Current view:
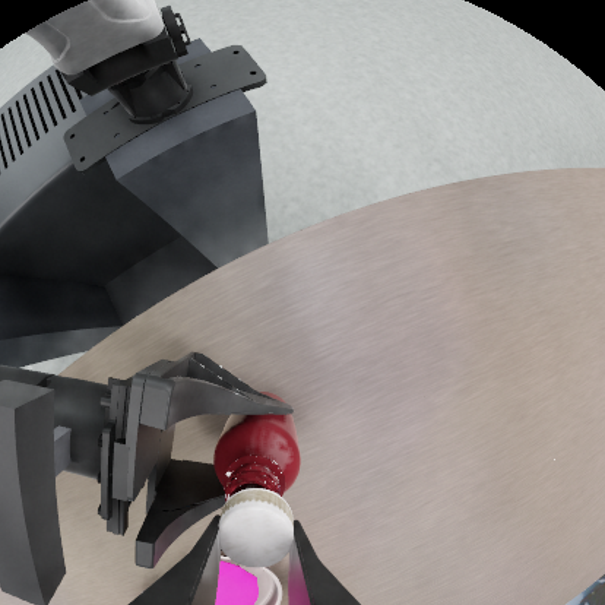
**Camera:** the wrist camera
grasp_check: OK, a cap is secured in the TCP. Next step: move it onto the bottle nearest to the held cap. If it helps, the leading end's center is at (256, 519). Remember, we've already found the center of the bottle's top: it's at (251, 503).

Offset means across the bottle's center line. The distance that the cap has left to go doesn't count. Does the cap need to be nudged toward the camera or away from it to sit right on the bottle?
Away from it
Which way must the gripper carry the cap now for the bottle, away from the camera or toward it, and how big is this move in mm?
Away from the camera, 4.4 mm.
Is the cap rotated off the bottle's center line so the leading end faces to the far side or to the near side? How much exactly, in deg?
Far side, 1°
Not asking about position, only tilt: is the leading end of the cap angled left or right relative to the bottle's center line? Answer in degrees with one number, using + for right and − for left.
0
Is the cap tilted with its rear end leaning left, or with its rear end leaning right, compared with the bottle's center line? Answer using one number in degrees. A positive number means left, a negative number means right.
0
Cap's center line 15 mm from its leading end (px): (254, 540)
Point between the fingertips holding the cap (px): (259, 530)
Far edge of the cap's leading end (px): (253, 548)
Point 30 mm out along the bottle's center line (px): (247, 541)
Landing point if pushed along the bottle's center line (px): (259, 496)
